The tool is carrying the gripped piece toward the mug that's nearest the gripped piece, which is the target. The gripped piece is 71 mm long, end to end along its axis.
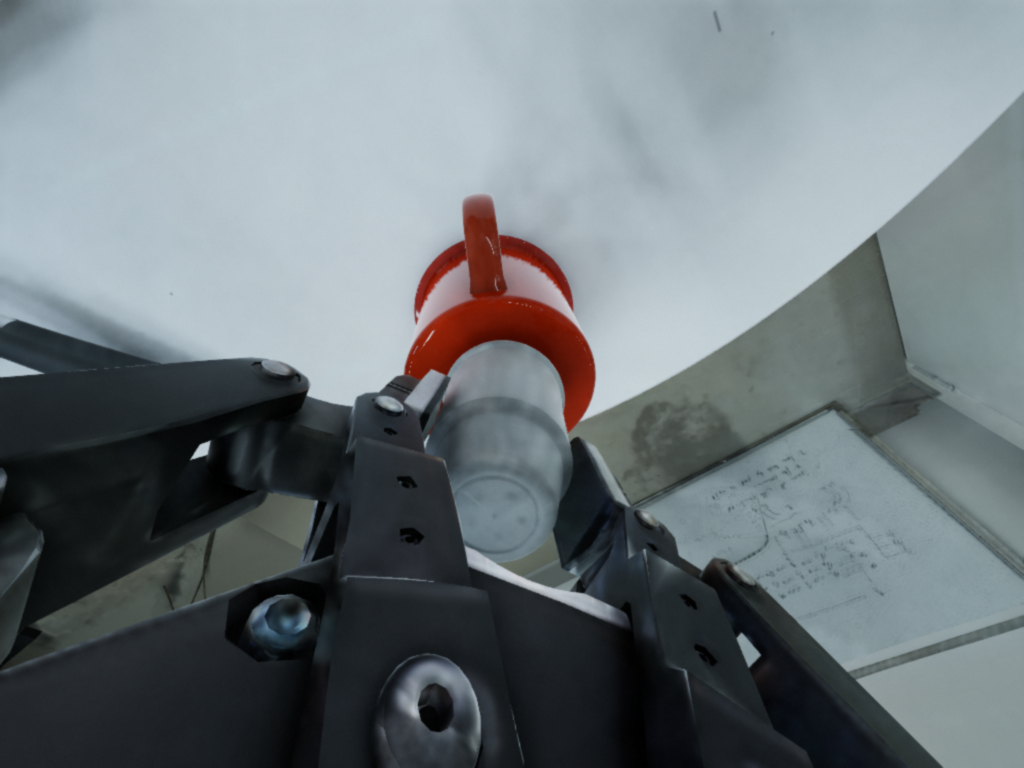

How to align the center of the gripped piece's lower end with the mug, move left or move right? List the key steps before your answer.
Leading end at (504, 398), mug at (500, 391)
Gap along the axis ≈ 11.0 mm
Pushed straight on, it lands at (502, 382)
Its miss has a component of 3.2 px right
Scale that way ≈ 2.47 px/mm
Offset = 3.2 / 2.47 = 1.3 mm
Answer: Left

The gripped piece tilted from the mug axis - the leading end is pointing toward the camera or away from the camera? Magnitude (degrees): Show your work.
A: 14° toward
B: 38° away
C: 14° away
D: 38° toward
Leading end at (504, 398)
50 mm back along its center line: (497, 464)
If it were straight, that would be at (511, 501)
The difference has a component of 32.6 px toward the camera
At about 2.65 px/mm, that's 32.6 / 2.65 = 12.3 mm
Its rear end leans asin(12.3 / 50) = 14° that way, so its leading end points away from the camera
Answer: C

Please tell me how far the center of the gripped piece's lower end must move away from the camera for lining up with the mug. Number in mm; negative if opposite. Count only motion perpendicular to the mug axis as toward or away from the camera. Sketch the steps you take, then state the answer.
Leading end at (504, 398), mug at (500, 391)
Gap along the axis ≈ 11.0 mm
Pushed straight on, it lands at (502, 382)
Its miss has a component of 8.7 px toward the camera
Scale that way ≈ 2.07 px/mm
Offset = 8.7 / 2.07 = 4.2 mm
Answer: +4.2

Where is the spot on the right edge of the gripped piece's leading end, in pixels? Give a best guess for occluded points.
(564, 395)

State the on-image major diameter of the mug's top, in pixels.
189 px

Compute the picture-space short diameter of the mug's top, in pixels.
158 px

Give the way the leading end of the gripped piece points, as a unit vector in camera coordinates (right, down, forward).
[0.02, -0.31, 0.95]

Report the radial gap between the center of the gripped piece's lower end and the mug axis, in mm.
4.4 mm
